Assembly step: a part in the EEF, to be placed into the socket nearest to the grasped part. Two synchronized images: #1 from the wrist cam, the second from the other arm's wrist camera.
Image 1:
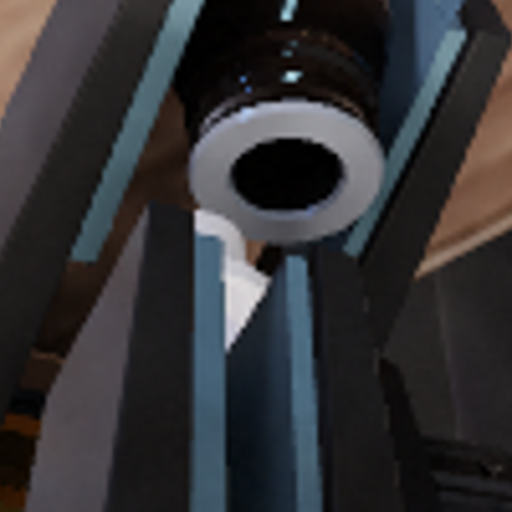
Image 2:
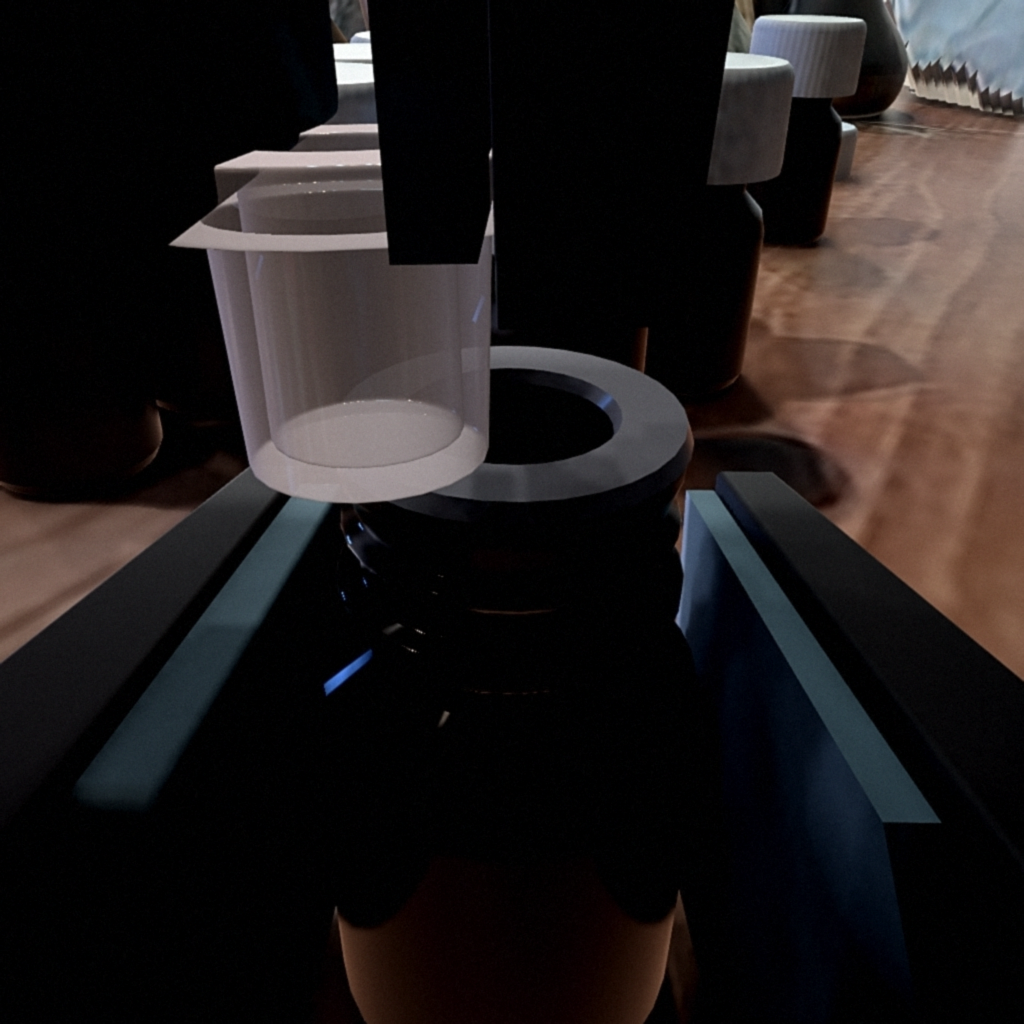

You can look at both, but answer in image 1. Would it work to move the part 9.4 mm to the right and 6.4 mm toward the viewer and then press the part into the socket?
Not yet. Swing the part's back end 5.4° away from the viewer, pivoting on its leading end. Then make that move, and push it straight in.
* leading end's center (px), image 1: (193, 248)
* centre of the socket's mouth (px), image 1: (286, 180)
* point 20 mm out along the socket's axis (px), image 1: (299, 339)
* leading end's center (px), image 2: (371, 453)
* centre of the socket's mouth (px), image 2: (512, 412)
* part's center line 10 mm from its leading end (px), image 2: (349, 208)
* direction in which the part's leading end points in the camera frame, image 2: [0.02, 0.89, 0.45]
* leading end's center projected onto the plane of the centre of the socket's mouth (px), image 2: (375, 505)
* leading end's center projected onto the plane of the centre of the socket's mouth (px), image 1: (193, 229)
